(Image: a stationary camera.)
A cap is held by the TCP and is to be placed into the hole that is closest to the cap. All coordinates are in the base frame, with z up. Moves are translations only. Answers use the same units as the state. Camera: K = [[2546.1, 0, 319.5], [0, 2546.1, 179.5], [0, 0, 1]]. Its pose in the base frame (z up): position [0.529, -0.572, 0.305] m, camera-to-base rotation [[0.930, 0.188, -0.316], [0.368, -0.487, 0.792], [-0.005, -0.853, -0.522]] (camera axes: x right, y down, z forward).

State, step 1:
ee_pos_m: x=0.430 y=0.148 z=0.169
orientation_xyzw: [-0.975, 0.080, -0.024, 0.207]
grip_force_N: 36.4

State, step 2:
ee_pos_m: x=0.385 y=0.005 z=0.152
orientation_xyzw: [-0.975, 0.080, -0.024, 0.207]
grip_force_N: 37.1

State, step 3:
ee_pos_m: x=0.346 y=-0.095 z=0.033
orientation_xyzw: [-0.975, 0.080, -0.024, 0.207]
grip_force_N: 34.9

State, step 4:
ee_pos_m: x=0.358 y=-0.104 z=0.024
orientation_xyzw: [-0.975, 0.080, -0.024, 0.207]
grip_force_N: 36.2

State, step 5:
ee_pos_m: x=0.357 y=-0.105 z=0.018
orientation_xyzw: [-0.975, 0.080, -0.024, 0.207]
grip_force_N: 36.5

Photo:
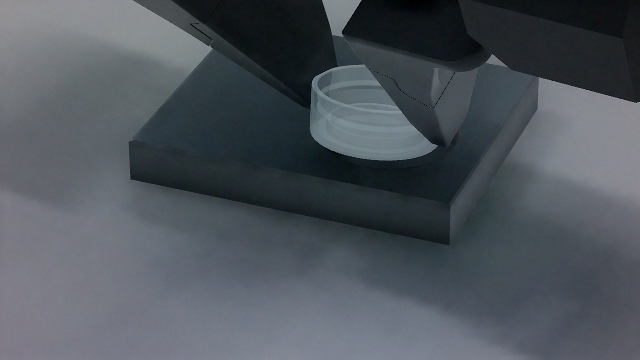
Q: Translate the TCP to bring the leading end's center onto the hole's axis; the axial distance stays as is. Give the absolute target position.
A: x=0.357 y=-0.096 z=0.018
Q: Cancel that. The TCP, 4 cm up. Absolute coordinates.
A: x=0.357 y=-0.105 z=0.058
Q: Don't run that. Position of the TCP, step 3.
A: x=0.346 y=-0.095 z=0.033
